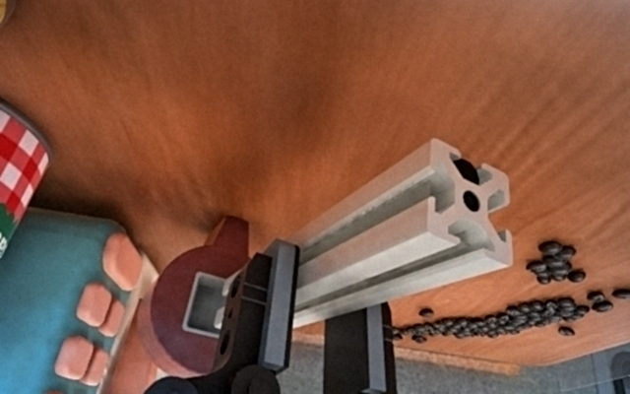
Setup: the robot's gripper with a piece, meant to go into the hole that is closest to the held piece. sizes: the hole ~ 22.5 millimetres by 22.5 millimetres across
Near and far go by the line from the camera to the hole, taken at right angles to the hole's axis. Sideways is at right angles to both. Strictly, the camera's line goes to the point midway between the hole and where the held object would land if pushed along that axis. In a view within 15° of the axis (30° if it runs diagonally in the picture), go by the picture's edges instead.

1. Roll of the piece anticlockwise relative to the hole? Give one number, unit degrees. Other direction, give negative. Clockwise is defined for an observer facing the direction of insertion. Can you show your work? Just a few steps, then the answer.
Across its leading end, its midline runs from [237, 333] to [248, 284]
Matched to the hole, that would run from [237, 333] to [247, 284]
So it's rolled about 1° clockwise
Answer: -1
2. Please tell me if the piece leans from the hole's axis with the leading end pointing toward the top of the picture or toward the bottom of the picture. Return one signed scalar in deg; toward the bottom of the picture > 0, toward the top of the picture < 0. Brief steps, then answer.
Leading end at [242, 308]
50 mm back along its center line: [291, 285]
If it were straight, that would be at [293, 282]
The difference has a component of 2.0 px toward the bottom of the picture
At about 2.93 px/mm, that's 2.0 / 2.93 = 0.7 mm
Its rear end leans asin(0.7 / 50) = 1° that way, so its leading end points toward the top of the picture
Answer: -1
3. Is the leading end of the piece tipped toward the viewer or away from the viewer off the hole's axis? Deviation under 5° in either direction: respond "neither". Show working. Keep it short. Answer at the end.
Leading end at [242, 308]
50 mm back along its center line: [291, 285]
If it were straight, that would be at [293, 282]
The difference has a component of 3.2 px toward the viewer
At about 2.55 px/mm, that's 3.2 / 2.55 = 1.3 mm
Its rear end leans asin(1.3 / 50) = 1° that way, so its leading end points away from the viewer
Answer: neither
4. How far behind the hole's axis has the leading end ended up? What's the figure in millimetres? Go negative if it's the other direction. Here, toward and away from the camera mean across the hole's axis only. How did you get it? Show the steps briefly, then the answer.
Leading end at [242, 308], hole at [218, 306]
Gap along the axis ≈ 4.5 mm
Pushed straight in, it lands at [239, 310]
Its miss has a component of 17.4 px away from the viewer
Scale that way ≈ 2.22 px/mm
Offset = 17.4 / 2.22 = 7.8 mm
Answer: +7.8
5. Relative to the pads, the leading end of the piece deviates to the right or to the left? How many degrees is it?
0°
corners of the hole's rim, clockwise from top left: [199, 275], [247, 288], [236, 338], [185, 326]
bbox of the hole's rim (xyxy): [185, 275, 247, 338]
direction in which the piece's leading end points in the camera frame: [-0.47, 0.36, 0.81]
